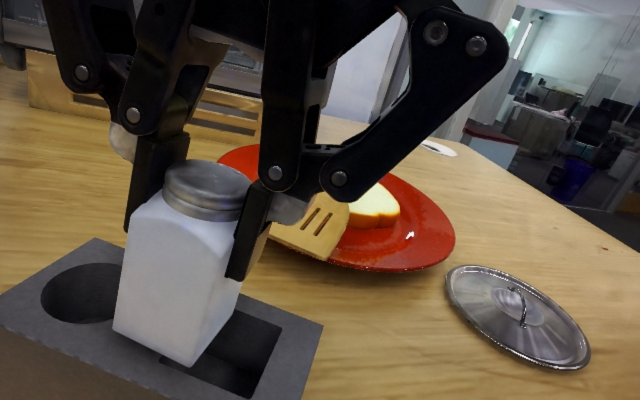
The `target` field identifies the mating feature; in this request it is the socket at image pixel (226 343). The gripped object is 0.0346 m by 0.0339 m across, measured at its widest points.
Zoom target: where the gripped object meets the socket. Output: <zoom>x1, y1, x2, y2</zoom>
<zoom>0, 20, 380, 400</zoom>
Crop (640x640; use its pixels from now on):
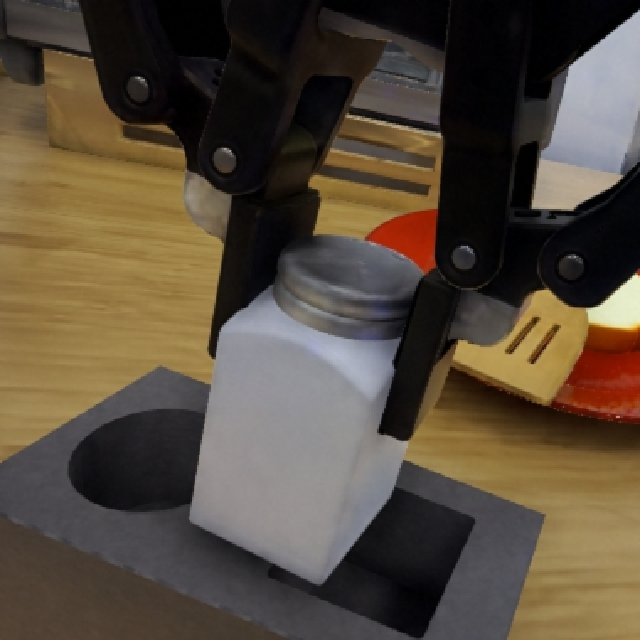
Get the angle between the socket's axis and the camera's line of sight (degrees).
41
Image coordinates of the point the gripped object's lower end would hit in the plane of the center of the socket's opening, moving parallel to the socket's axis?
(297,515)
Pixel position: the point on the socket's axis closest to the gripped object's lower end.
(383,537)
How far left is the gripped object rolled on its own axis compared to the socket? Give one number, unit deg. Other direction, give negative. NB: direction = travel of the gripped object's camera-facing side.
2
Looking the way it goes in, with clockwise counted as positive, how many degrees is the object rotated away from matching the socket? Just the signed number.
+2
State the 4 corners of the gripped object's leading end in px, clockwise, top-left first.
(186,522), (282,443), (392,496), (320,589)
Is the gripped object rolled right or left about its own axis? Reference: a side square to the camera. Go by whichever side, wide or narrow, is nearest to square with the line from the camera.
left
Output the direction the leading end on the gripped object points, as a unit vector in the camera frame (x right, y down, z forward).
[-0.33, 0.87, 0.36]
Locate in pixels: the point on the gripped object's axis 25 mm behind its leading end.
(319,425)
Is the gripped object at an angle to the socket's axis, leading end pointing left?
yes
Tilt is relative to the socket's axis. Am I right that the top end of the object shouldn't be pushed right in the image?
Yes
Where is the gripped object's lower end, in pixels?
(298,507)
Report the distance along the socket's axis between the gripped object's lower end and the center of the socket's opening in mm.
2.5 mm
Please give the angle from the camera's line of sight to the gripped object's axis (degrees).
46
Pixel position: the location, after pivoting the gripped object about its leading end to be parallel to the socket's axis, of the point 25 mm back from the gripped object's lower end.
(310,428)
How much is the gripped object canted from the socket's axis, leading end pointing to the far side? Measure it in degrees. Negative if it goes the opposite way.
-3
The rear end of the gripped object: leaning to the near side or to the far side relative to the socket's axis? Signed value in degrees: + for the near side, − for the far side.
-3
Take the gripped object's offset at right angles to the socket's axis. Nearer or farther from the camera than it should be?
farther
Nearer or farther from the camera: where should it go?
nearer
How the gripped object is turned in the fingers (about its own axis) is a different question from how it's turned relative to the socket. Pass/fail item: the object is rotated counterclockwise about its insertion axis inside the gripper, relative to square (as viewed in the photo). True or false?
False
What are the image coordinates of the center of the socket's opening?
(381,544)
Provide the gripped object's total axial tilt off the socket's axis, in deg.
5
